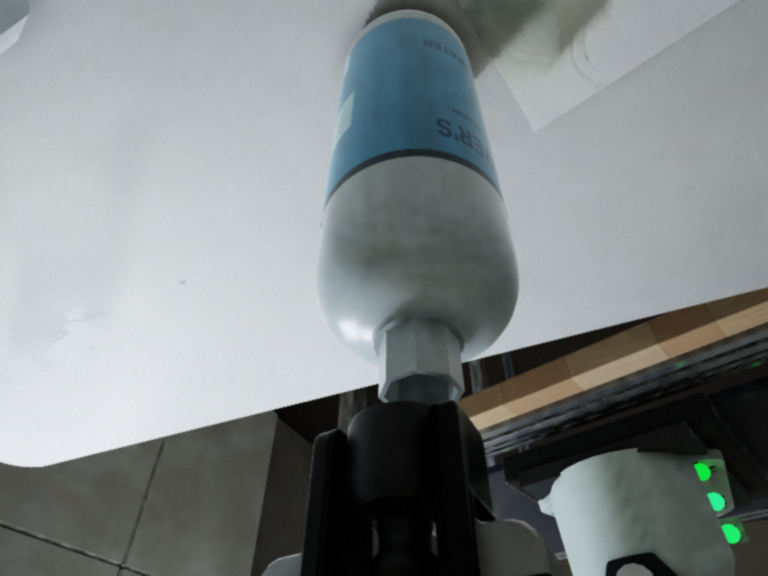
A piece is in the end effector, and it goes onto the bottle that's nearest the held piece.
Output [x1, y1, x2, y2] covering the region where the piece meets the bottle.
[230, 296, 510, 576]
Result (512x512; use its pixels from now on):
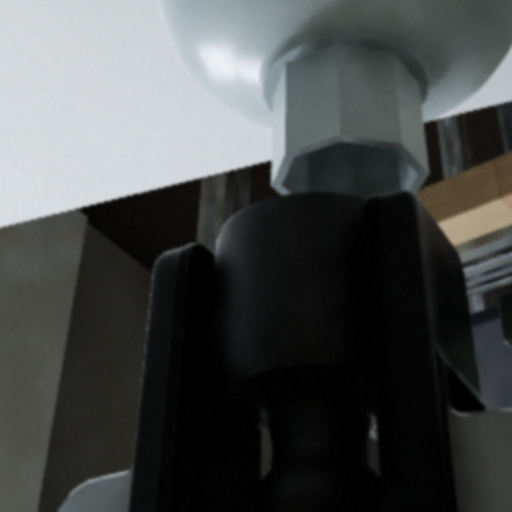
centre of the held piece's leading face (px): [314, 239]
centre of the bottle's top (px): [349, 180]
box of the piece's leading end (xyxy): [217, 187, 412, 284]
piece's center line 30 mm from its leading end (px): [321, 468]
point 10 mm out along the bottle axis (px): [352, 244]
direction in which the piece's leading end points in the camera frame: [0.00, -0.73, 0.69]
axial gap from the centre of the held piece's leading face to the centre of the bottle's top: 7.1 mm
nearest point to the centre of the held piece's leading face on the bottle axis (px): [351, 224]
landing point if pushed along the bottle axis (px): [313, 195]

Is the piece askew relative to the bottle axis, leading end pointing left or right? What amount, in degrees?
left, 1 degree

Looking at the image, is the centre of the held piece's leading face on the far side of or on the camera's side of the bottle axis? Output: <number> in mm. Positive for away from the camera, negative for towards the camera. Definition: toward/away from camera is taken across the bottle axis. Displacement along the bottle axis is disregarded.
4.0

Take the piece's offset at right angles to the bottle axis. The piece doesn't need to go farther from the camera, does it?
No, it doesn't.
